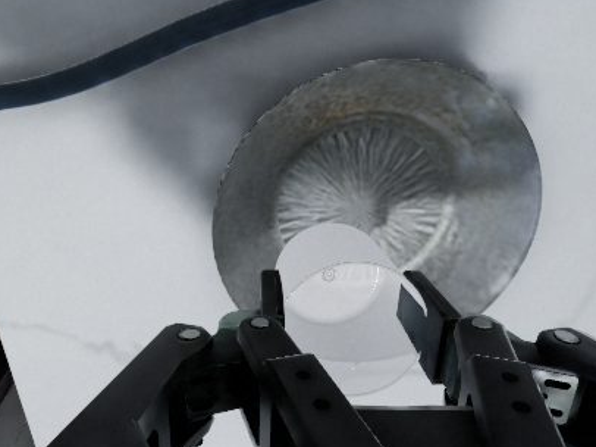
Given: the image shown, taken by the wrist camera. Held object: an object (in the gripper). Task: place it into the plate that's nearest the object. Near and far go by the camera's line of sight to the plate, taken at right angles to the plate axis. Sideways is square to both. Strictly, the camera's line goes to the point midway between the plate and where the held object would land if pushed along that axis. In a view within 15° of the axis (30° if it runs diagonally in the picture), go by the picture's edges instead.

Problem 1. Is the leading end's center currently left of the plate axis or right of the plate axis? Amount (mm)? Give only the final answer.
left, 23.9 mm
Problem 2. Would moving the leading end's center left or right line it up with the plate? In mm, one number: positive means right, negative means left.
23.9
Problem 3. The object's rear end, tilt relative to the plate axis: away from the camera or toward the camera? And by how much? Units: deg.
toward, 8°
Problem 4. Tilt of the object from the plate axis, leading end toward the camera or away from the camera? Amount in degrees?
away, 8°
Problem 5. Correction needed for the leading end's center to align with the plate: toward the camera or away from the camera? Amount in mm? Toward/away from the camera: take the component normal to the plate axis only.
toward, 4.3 mm
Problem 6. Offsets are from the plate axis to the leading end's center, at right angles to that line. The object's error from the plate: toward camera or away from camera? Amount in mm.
Away from camera, 4.3 mm.
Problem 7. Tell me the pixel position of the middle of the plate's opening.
[375, 234]
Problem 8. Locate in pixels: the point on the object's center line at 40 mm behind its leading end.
[346, 320]
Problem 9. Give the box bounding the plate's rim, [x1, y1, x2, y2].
[215, 61, 538, 359]
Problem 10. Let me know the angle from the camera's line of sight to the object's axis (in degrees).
24°
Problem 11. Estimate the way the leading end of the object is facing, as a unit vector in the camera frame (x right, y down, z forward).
[0.01, -0.31, 0.95]
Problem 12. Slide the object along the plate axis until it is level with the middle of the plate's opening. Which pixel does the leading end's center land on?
[326, 267]
